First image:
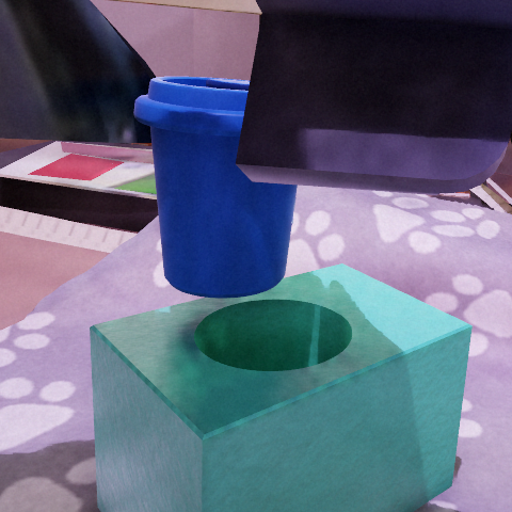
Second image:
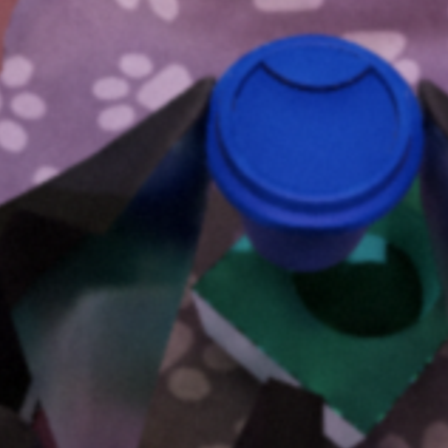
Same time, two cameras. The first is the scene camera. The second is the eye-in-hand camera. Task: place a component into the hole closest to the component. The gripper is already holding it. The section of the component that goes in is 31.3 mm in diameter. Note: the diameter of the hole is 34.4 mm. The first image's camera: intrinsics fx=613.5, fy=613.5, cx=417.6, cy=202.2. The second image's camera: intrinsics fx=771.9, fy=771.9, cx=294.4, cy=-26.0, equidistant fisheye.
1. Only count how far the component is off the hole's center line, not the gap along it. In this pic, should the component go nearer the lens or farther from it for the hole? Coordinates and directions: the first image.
Nearer
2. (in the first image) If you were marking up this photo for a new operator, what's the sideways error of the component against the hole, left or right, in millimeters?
Left, 11 mm
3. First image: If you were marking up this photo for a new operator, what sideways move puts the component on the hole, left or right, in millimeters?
Right, 11 mm
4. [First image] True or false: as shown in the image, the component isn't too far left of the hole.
False
